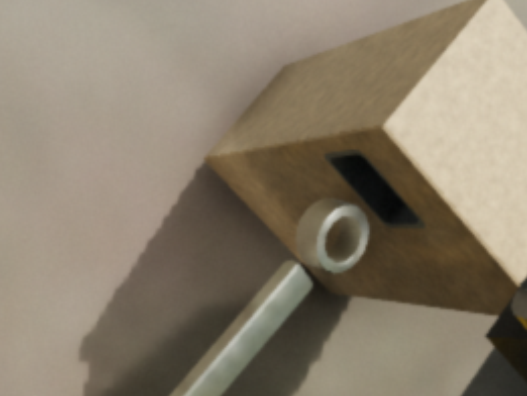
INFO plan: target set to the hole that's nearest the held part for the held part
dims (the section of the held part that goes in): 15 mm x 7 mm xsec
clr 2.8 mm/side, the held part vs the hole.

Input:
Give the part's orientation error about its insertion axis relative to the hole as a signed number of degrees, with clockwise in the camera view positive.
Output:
18°
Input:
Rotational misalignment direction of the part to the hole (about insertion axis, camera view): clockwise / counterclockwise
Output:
clockwise
